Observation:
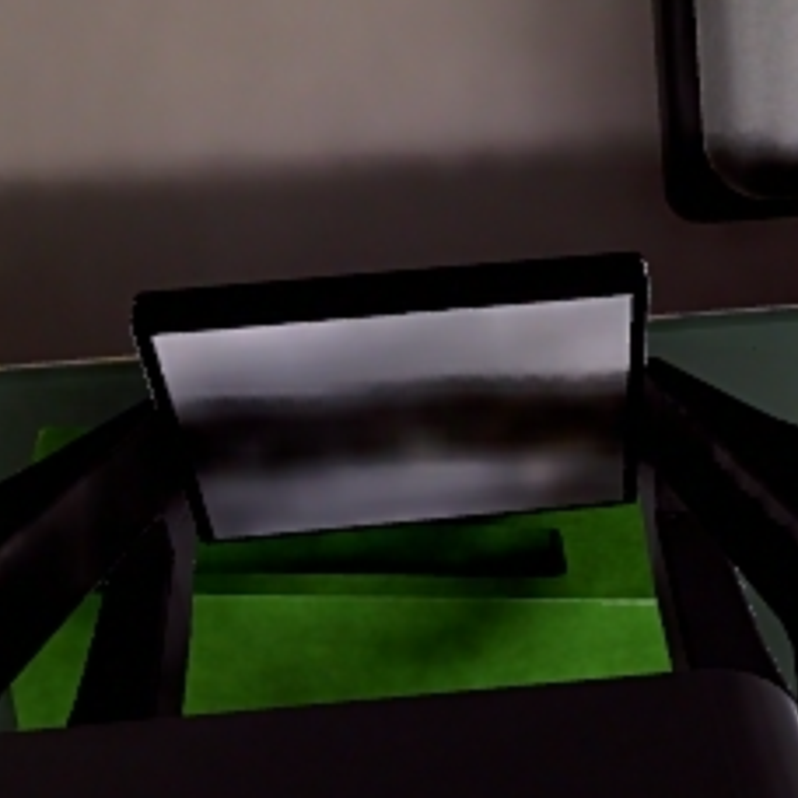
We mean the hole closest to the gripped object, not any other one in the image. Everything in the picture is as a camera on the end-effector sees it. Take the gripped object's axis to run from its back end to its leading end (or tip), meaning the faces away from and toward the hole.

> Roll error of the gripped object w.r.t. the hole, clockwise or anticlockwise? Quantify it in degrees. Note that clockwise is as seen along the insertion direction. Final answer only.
anticlockwise, 0.5°
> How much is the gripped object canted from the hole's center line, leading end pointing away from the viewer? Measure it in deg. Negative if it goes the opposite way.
6.9
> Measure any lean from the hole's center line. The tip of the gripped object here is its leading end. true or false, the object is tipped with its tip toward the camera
false
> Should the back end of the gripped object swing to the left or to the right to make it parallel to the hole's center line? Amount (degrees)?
right, 8.6°
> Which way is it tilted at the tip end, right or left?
right
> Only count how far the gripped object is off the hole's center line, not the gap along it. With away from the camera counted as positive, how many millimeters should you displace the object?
-2.1 mm
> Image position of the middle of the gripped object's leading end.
(420, 509)
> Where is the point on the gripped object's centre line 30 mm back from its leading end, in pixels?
(395, 312)
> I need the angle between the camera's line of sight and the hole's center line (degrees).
46.4°
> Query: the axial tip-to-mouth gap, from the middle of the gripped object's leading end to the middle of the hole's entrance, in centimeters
0.50 cm
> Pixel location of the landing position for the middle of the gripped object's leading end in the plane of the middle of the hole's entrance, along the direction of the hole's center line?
(418, 540)
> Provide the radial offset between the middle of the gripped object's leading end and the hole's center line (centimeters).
0.94 cm
